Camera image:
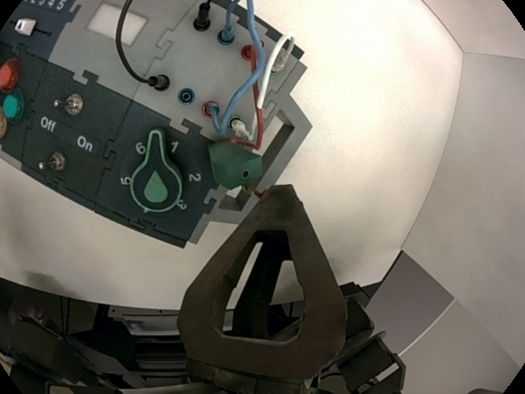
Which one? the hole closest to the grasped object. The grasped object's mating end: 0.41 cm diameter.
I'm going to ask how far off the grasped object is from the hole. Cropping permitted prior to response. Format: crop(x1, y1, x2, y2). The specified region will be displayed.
crop(200, 140, 300, 240)
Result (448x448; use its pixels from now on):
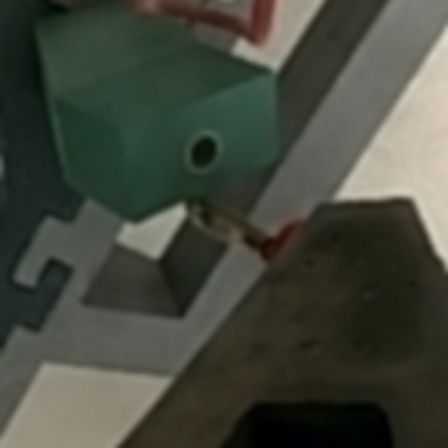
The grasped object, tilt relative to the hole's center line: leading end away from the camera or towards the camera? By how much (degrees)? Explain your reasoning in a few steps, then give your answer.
If it were straight, the grasped object would be seen about 45° from end-on
It's seen about 48° from end-on
Its back end leans 48 - 45 = 3° away from the camera, so its leading end points towards the camera
Final answer: 3° towards
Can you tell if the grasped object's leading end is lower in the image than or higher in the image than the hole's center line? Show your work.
Leading end at x=190, y=204, hole at x=203, y=152
Gap along the axis ≈ 2.2 mm
Pushed straight in, it lands at x=180, y=198
Its miss has a component of 51.9 px down in the image
Scale that way ≈ 7.52 px/mm
Offset = 51.9 / 7.52 = 6.9 mm
Final answer: Lower
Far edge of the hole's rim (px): x=215, y=159
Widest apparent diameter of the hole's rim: 38 px
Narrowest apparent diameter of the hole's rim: 27 px
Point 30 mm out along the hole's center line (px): x=371, y=234
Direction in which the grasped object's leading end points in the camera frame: [-0.70, -0.41, 0.58]
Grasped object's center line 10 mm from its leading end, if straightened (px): x=239, y=231
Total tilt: 4°
